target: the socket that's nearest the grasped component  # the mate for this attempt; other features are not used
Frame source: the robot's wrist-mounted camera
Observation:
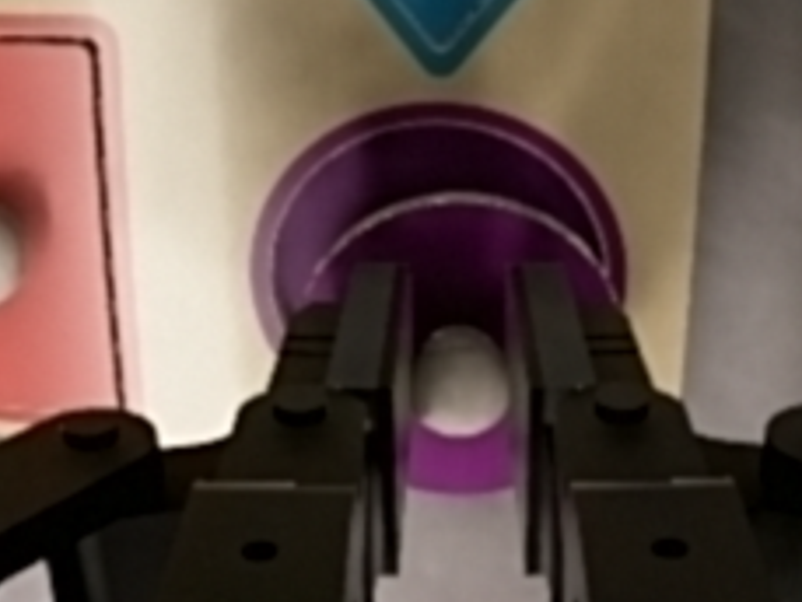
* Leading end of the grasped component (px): (459, 345)
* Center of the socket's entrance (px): (437, 282)
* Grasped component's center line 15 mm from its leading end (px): (459, 399)
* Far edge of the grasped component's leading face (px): (452, 483)
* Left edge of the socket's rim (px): (270, 273)
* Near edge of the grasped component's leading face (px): (467, 192)
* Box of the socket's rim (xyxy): [274, 127, 605, 426]
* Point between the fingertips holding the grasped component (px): (458, 359)
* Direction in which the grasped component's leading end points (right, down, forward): [0.00, -0.16, 0.99]
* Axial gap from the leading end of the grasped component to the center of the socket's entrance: 2.2 mm
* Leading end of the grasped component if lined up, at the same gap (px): (437, 290)
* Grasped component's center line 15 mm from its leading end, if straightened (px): (458, 402)
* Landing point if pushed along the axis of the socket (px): (460, 338)
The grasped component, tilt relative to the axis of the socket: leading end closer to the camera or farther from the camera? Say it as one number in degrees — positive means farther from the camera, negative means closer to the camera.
2.1
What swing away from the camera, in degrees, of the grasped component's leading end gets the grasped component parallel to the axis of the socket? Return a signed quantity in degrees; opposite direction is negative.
-2.1
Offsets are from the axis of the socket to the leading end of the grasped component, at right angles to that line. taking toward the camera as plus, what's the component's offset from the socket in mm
-7.9 mm
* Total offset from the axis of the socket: 8.5 mm
